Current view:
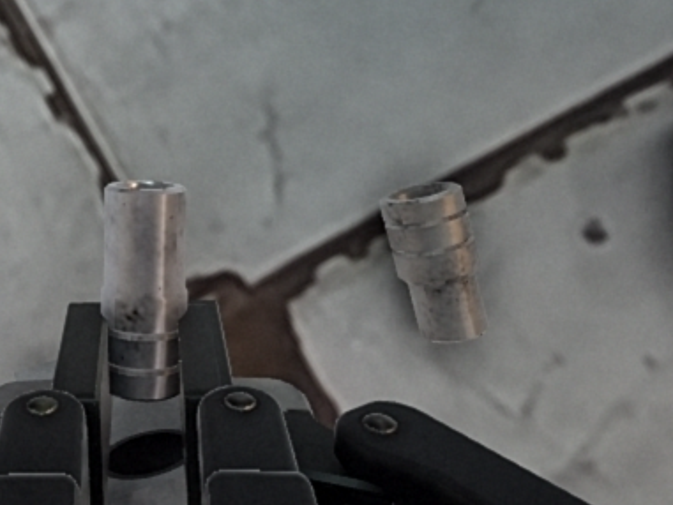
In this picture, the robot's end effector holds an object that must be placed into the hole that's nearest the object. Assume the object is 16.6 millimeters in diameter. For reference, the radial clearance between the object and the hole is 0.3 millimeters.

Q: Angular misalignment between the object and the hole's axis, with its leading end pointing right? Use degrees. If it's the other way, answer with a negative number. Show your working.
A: Leading end at (143, 387)
30 mm back along its center line: (145, 232)
If it were straight, that would be at (109, 235)
The difference has a component of 35.6 px right
At about 5.2 px/mm, that's 35.6 / 5.2 = 6.8 mm
Its back end leans asin(6.8 / 30) = 13° that way, so its leading end points left
So: -13
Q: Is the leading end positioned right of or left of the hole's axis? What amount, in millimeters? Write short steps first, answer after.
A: Leading end at (143, 387), hole at (147, 453)
Gap along the axis ≈ 13.4 mm
Pushed straight in, it lands at (158, 454)
Its miss has a component of 9.9 px right
Scale that way ≈ 5.16 px/mm
Offset = 9.9 / 5.16 = 1.9 mm
So: 1.9 mm right
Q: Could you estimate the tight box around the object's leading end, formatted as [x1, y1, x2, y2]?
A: [100, 372, 186, 403]
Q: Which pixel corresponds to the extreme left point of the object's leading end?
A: (100, 387)
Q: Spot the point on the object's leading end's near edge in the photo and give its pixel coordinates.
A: (146, 403)
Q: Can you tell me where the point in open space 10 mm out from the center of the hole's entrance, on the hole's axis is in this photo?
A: (136, 403)
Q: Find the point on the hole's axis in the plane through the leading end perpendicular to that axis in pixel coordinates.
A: (132, 386)
